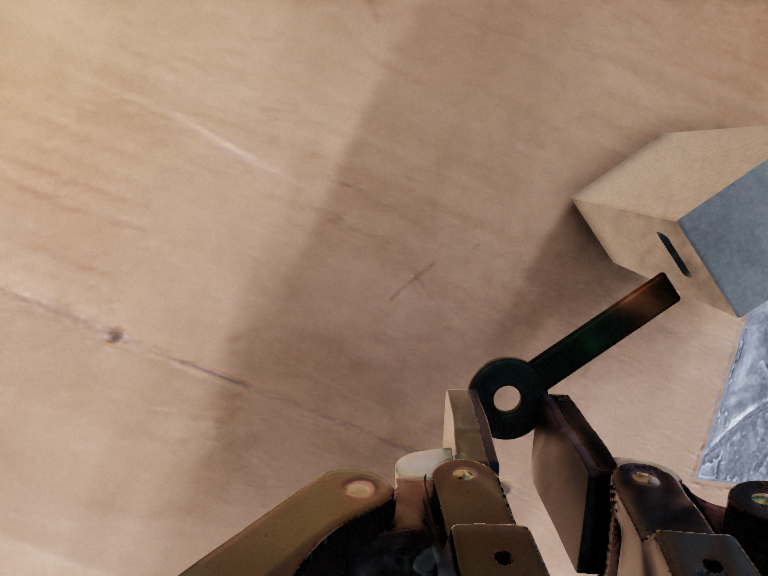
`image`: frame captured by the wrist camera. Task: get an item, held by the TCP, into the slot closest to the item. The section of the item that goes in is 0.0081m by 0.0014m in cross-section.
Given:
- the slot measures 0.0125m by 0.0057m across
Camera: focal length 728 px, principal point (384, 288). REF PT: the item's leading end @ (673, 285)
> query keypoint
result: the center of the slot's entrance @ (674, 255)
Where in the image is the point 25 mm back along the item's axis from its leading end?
(580, 348)

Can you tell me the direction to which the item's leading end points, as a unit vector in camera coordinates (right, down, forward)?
[0.80, -0.58, -0.11]

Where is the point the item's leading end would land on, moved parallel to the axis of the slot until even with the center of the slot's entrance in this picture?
(686, 275)

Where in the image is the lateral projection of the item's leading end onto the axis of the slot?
(660, 264)

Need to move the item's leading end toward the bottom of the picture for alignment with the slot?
No

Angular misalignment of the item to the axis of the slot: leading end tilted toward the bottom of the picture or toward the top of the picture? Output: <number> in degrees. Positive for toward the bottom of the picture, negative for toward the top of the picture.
-1

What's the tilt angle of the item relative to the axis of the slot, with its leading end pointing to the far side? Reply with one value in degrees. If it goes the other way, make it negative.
-1

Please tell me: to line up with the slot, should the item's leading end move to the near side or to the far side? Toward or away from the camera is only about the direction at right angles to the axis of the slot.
Near side
